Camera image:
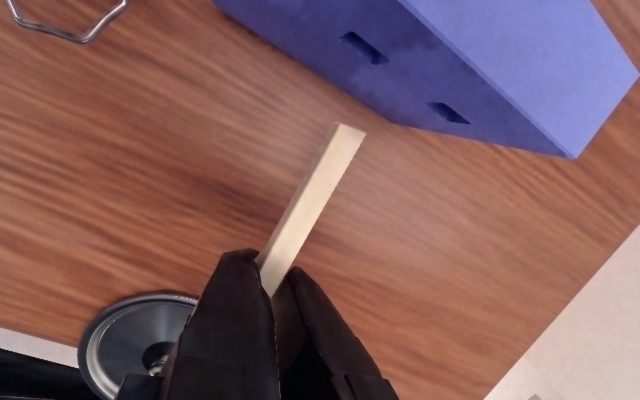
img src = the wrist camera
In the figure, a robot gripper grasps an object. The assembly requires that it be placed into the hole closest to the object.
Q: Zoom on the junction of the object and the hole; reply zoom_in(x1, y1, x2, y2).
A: zoom_in(270, 0, 560, 290)
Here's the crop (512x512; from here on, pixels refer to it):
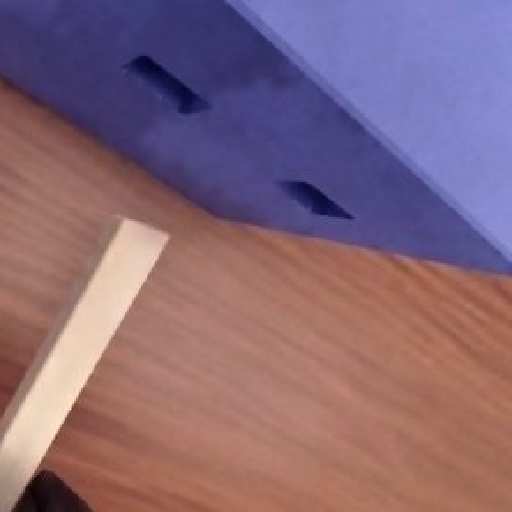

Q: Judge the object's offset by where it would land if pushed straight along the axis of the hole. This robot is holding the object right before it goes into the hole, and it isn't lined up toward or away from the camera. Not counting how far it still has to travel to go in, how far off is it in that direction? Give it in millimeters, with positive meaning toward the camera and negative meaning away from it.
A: +5 mm

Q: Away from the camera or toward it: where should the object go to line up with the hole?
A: Away from it

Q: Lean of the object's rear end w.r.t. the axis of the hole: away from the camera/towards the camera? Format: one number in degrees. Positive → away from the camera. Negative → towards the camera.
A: -2

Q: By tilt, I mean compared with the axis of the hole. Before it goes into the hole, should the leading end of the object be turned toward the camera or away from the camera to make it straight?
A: toward

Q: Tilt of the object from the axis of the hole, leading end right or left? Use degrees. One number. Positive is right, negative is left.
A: 0
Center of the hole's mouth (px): (165, 87)
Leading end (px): (144, 220)
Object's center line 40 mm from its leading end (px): (20, 449)
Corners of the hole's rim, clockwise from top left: (119, 68), (144, 53), (214, 108), (182, 115)
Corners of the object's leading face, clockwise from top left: (117, 206), (130, 208), (172, 234), (156, 230)
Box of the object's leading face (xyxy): [117, 206, 172, 234]
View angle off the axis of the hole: 72°
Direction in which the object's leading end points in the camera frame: [0.47, -0.86, -0.17]
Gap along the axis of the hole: 18 mm
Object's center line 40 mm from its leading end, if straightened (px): (20, 445)
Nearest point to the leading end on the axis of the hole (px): (105, 201)
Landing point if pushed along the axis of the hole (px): (211, 98)
